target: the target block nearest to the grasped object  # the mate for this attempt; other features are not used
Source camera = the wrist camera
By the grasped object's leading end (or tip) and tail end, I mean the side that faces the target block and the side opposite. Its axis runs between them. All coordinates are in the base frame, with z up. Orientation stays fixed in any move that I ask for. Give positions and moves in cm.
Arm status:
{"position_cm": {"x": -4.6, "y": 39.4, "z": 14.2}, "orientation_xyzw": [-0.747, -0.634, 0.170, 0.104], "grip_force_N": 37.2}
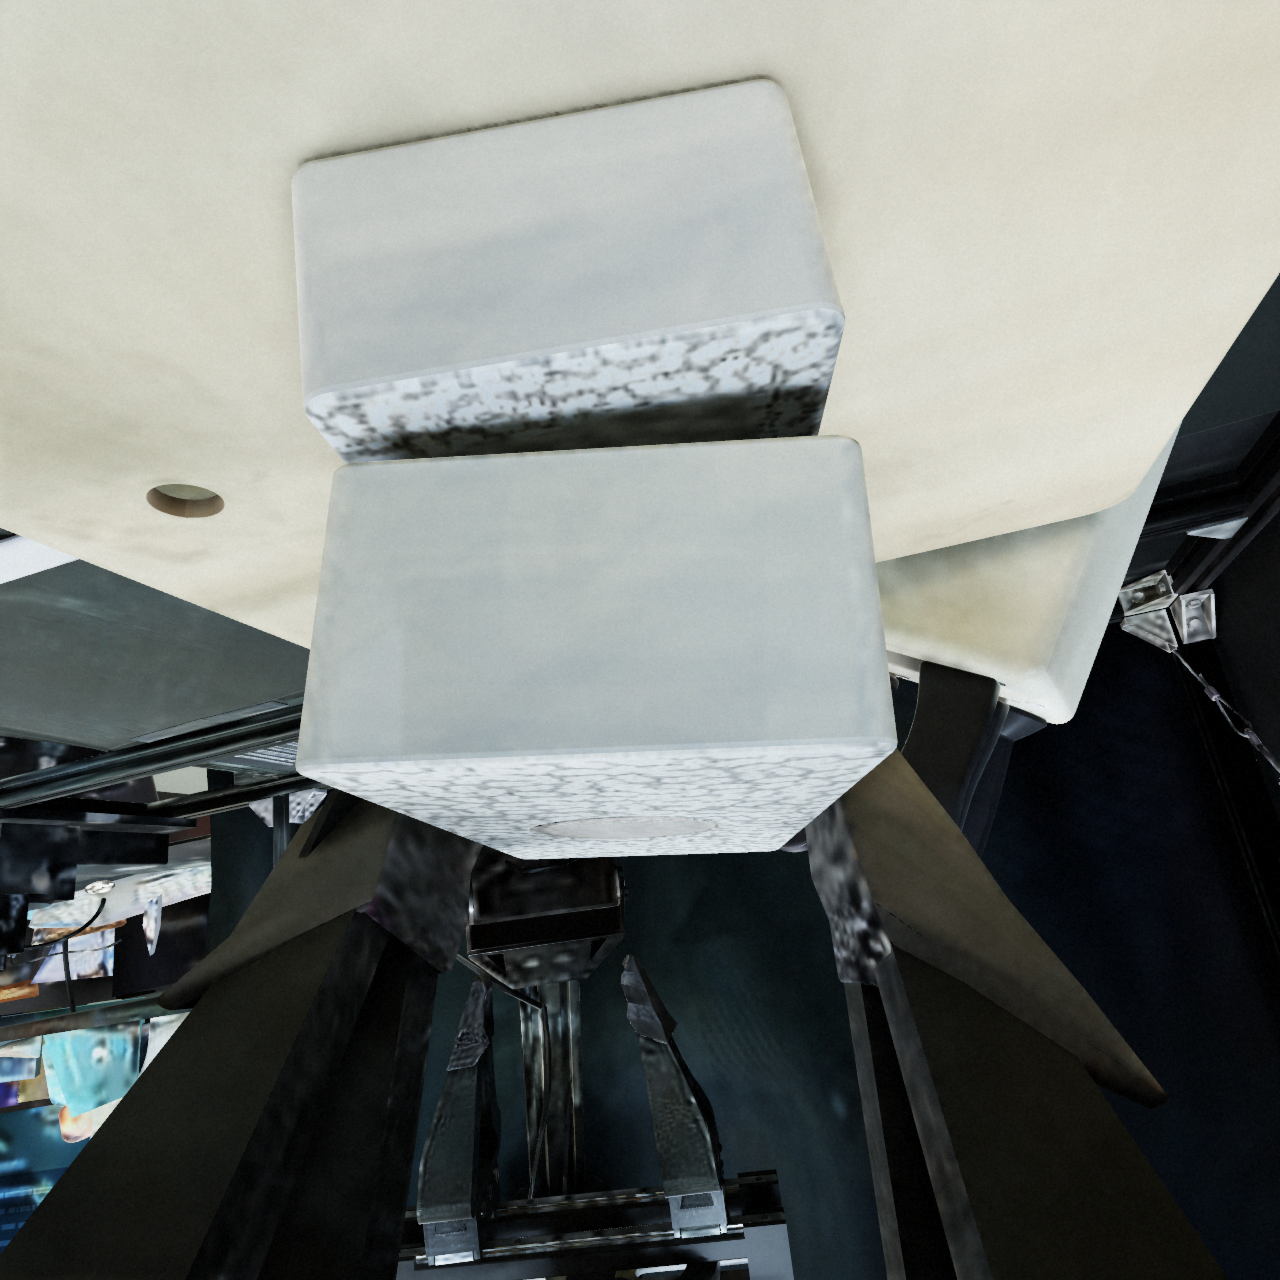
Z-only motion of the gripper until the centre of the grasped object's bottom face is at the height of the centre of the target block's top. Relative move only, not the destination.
{"x": 0.0, "y": 0.0, "z": -0.5}
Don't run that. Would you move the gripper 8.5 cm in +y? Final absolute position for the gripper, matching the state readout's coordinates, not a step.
{"x": -4.6, "y": 47.9, "z": 14.2}
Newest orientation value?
[-0.747, -0.634, 0.170, 0.104]
